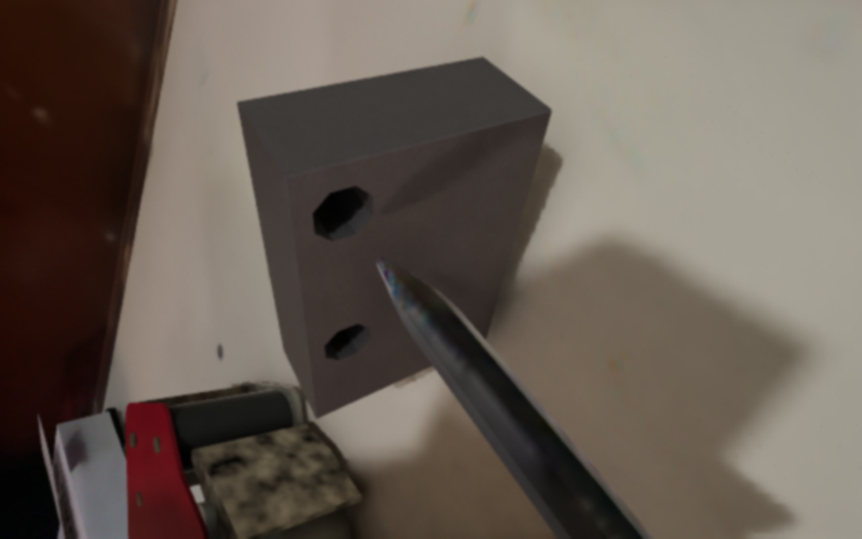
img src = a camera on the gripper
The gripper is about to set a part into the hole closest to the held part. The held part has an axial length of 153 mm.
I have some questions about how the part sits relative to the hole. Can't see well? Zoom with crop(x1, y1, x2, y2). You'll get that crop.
crop(250, 100, 550, 400)
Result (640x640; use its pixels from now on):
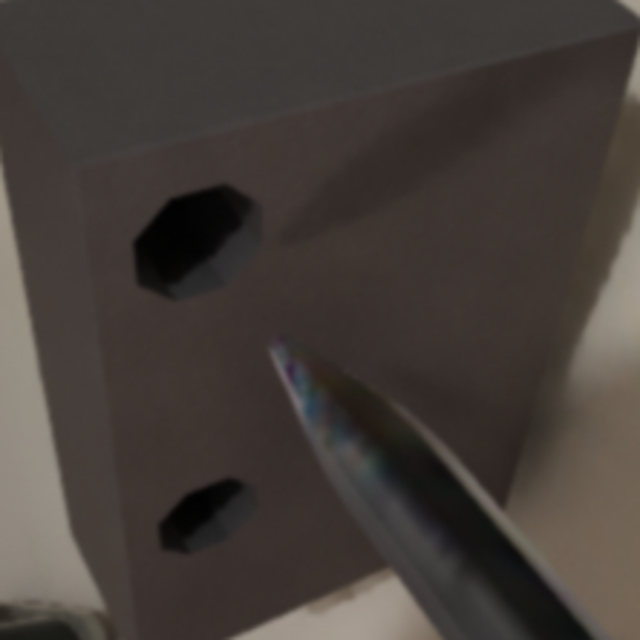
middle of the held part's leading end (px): (276, 340)
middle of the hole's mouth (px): (200, 244)
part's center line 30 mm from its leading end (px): (505, 604)
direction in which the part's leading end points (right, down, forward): [-0.53, -0.55, 0.65]
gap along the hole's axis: 9.6 mm
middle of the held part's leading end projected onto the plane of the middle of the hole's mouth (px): (224, 265)
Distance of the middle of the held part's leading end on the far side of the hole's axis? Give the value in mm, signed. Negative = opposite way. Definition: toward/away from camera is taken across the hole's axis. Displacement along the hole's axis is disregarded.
+3.6
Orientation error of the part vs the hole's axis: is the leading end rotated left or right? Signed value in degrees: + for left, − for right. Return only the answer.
+4
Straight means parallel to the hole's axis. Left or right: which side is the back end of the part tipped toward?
Right
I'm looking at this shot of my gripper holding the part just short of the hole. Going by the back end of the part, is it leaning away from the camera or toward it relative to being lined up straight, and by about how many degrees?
Toward the camera, 7°
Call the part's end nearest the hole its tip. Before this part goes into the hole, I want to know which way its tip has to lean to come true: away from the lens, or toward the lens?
Toward the lens
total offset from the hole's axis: 3.7 mm
